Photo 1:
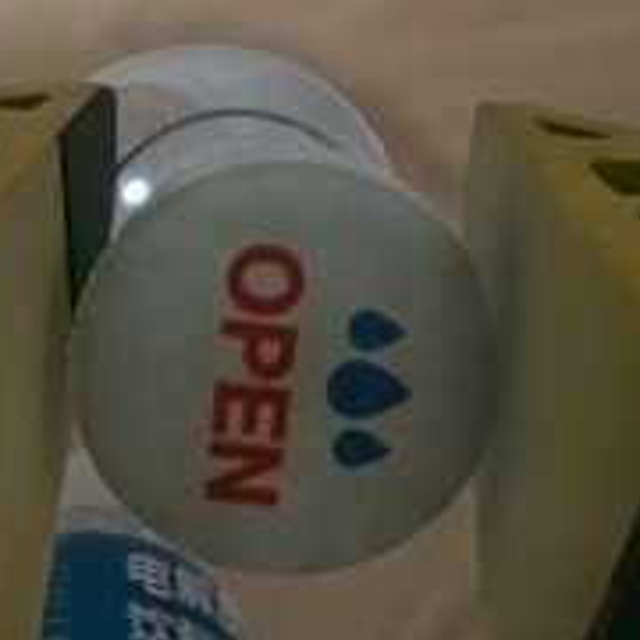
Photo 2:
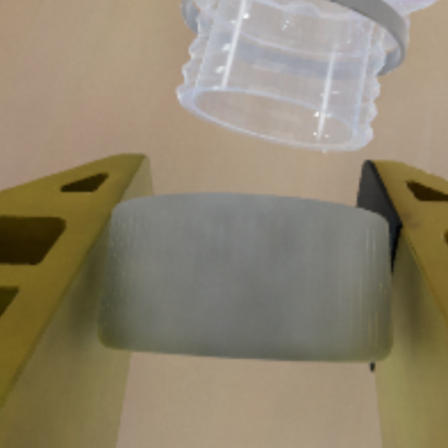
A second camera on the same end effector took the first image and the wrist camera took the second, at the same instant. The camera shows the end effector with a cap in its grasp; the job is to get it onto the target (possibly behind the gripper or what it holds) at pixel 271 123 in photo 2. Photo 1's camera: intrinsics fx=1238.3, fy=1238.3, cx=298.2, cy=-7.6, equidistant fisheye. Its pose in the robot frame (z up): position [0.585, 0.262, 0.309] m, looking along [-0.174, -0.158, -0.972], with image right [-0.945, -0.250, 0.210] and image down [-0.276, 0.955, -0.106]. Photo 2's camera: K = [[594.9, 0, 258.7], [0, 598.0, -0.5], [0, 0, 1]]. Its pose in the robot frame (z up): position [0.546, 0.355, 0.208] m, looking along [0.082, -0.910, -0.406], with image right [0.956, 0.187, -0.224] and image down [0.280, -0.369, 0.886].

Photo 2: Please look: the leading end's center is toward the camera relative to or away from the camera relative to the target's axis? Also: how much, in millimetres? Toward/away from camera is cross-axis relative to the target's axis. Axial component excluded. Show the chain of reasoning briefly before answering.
Photo 2: leading end at (250, 220), target at (271, 123)
Photo 1: leading end at (284, 339), target at (261, 280)
Let g be the gap along the axis, d the offset away from photo 2's camera, and s the offset to the right in photo 2
s ≈ 0.1 mm
In photo 2 it looks 12.5 mm out along the axis: 0.97 g + 0.22 d = 12.5
In photo 1 it looks 3.2 mm across the axis (down is positive): -0.87 d + 0.49 s = 3.2
Solving: g = 13.7 mm, d = -3.6 mm
Answer: Toward, 3.6 mm
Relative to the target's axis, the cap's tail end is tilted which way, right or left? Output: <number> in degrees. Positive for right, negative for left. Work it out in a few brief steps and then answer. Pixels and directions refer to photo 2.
Leading end at (250, 220)
10 mm back along its center line: (246, 308)
If it were straight, that would be at (231, 305)
The difference has a component of 14.7 px right
At about 8.29 px/mm, that's 14.7 / 8.29 = 1.8 mm
Its tail end leans asin(1.8 / 10) = 10° that way, so its leading end points left
Answer: 10
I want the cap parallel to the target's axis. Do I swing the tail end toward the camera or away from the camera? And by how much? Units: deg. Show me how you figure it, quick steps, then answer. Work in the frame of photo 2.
If it were straight, the cap would be seen about 86° from end-on
It's seen about 81° from end-on
Its tail end leans 86 - 81 = 5° toward the camera, so its leading end points away from the camera
Answer: Away, 5°
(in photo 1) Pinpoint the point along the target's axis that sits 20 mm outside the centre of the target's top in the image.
(304, 309)
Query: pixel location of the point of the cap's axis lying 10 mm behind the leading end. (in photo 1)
(286, 367)
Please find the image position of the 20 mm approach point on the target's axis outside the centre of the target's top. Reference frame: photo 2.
(238, 273)
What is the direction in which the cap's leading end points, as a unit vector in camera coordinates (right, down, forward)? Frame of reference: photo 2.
[0.04, -0.87, 0.48]
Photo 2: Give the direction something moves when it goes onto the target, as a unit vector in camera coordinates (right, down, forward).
[0.22, -0.89, 0.41]
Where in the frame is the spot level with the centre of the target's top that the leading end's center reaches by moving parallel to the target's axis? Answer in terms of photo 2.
(273, 117)
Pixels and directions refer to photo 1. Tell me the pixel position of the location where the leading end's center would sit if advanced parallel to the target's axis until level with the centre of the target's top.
(256, 316)
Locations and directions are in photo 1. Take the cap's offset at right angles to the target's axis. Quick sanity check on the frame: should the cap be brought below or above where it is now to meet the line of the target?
Above
